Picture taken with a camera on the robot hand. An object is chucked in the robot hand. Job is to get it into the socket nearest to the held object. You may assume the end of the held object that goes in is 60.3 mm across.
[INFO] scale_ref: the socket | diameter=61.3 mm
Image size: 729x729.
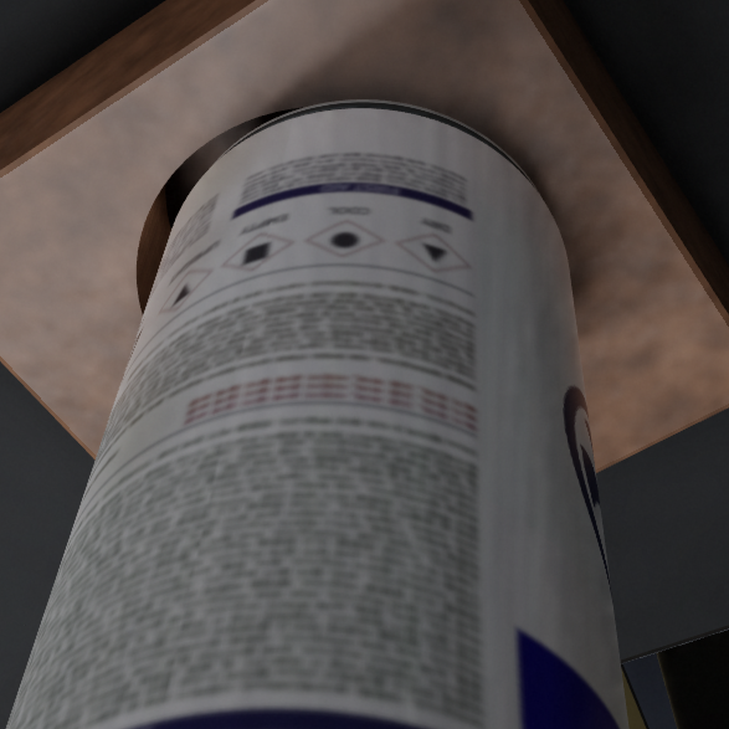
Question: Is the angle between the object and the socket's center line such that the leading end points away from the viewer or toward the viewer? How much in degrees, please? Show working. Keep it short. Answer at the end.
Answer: If it were straight, the object would be seen about 30° from end-on
It's seen about 31° from end-on
Its back end leans 31 - 30 = 1° away from the viewer, so its leading end points toward the viewer
Answer: toward, 1°

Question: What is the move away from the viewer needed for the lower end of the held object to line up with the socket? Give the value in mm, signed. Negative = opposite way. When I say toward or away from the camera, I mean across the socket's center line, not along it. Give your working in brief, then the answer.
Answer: Leading end at (368, 274), socket at (334, 290)
Gap along the axis ≈ 1.2 mm
Pushed straight in, it lands at (368, 270)
Its miss has a component of 23.4 px toward the viewer
Scale that way ≈ 5.63 px/mm
Offset = 23.4 / 5.63 = 4.2 mm
Answer: 4.2

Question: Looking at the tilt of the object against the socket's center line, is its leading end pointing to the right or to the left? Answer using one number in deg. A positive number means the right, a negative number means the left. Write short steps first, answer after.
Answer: Leading end at (368, 274)
50 mm back along its center line: (348, 484)
If it were straight, that would be at (354, 476)
The difference has a component of 5.1 px to the left
At about 8.13 px/mm, that's 5.1 / 8.13 = 0.6 mm
Its back end leans asin(0.6 / 50) = 1° that way, so its leading end points to the right
Answer: 1
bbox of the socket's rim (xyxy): [137, 105, 534, 449]
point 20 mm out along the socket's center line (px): (327, 361)
